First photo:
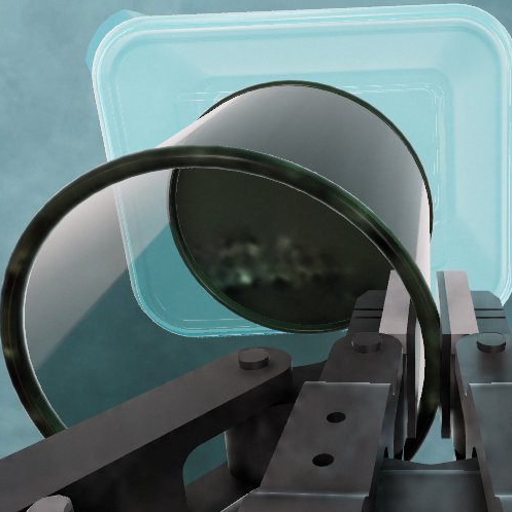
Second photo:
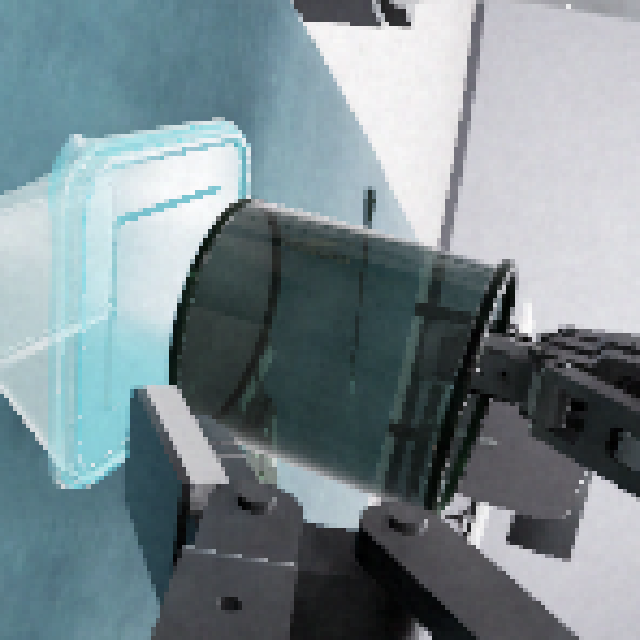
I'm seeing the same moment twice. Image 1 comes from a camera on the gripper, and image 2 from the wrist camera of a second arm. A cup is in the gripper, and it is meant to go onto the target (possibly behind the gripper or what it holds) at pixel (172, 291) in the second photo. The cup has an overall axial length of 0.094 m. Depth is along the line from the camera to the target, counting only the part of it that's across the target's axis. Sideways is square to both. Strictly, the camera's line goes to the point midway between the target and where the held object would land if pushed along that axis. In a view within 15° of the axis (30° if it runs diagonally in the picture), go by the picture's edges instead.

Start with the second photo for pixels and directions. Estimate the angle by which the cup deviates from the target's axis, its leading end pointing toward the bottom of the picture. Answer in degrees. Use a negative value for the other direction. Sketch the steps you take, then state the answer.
Leading end at (224, 314)
50 mm back along its center line: (357, 355)
If it were straight, that would be at (360, 344)
The difference has a component of 11.4 px toward the bottom of the picture
At about 3.01 px/mm, that's 11.4 / 3.01 = 3.8 mm
Its back end leans asin(3.8 / 50) = 4° that way, so its leading end points toward the top of the picture
So: -4

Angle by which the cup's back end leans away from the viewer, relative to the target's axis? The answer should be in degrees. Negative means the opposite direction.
-1
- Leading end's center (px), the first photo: (301, 214)
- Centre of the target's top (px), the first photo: (315, 186)
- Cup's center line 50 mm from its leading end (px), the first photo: (267, 277)
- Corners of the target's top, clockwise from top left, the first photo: (170, 96), (442, 84), (447, 269), (199, 280)
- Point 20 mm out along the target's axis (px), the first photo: (308, 200)
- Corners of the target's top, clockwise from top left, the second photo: (115, 220), (225, 185), (214, 344), (106, 416)
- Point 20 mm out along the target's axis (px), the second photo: (223, 301)
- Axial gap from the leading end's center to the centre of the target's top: 21.8 mm
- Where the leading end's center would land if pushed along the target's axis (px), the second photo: (168, 302)
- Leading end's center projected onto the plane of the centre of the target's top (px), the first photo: (310, 197)
